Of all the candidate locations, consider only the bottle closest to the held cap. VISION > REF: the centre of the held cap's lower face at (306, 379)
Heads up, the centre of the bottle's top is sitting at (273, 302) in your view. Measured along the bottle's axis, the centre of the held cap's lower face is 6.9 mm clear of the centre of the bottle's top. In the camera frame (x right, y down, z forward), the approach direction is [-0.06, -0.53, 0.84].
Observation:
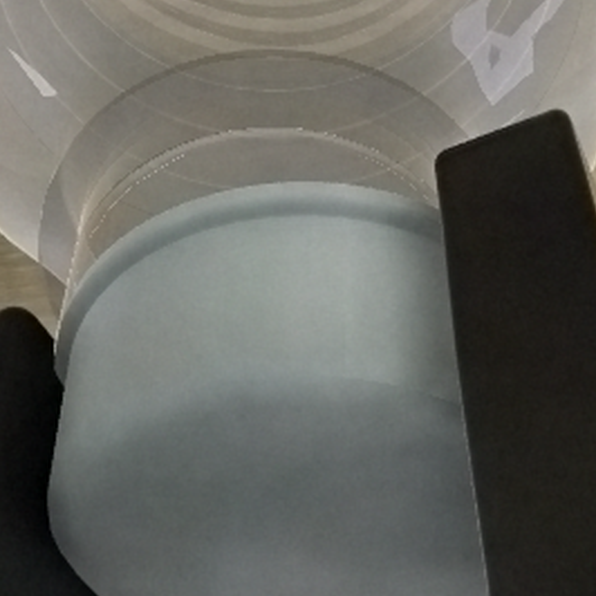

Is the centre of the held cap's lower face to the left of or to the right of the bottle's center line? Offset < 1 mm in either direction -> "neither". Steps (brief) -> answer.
Leading end at (306, 379), bottle at (273, 302)
Gap along the axis ≈ 6.9 mm
Pushed straight on, it lands at (303, 304)
Its miss has a component of 30.4 px right
Scale that way ≈ 16.07 px/mm
Offset = 30.4 / 16.07 = 1.9 mm
=> Right

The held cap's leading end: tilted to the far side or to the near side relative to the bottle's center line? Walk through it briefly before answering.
If it were straight, the held cap would be seen about 43° from end-on
It's seen about 46° from end-on
Its tail end leans 46 - 43 = 3° to the far side, so its leading end points to the near side
=> Near side

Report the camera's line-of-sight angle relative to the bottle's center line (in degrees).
39°

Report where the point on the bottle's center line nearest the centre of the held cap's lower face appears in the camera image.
(273, 378)
